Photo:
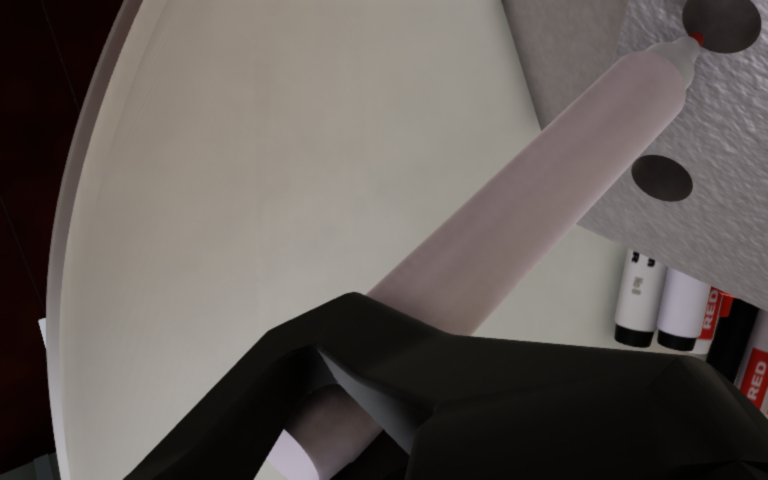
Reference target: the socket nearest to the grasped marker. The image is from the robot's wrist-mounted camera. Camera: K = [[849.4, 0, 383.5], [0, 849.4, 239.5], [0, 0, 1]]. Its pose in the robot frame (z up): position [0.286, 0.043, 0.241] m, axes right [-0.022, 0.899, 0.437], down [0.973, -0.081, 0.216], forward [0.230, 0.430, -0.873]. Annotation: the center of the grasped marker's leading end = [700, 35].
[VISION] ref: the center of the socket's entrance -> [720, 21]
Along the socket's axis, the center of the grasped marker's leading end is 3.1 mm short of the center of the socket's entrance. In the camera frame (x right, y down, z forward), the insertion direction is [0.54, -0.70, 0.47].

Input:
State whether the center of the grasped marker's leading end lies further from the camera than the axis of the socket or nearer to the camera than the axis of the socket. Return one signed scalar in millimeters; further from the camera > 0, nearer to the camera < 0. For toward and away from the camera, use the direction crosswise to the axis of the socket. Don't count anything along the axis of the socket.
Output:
3

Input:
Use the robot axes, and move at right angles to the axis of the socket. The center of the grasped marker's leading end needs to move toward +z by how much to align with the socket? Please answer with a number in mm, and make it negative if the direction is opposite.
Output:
3

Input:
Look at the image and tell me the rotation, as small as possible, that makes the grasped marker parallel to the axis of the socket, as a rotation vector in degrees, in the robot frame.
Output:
[-2, 3, 11]

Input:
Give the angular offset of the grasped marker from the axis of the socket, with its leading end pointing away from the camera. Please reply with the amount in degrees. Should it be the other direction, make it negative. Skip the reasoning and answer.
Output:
8.0

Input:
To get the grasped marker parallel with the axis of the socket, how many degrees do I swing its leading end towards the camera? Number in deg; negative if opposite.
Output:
8.0

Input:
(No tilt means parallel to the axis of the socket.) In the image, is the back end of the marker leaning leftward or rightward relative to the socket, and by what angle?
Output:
Leftward, 7.9°

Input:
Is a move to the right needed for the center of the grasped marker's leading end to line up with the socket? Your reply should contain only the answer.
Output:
Yes

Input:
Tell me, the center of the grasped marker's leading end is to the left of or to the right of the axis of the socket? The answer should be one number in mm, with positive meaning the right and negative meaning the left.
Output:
-2

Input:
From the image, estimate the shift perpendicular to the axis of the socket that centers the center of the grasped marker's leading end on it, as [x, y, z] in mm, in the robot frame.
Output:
[-1.0, 0.6, 3.2]

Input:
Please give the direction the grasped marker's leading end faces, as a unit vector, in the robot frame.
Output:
[-0.42, 0.84, -0.33]
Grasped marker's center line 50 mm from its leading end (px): [576, 158]
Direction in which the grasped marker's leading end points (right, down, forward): [0.63, -0.55, 0.55]
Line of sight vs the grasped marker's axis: 33.0 deg
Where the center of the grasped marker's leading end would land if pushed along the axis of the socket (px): [705, 26]
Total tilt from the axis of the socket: 11.2 deg
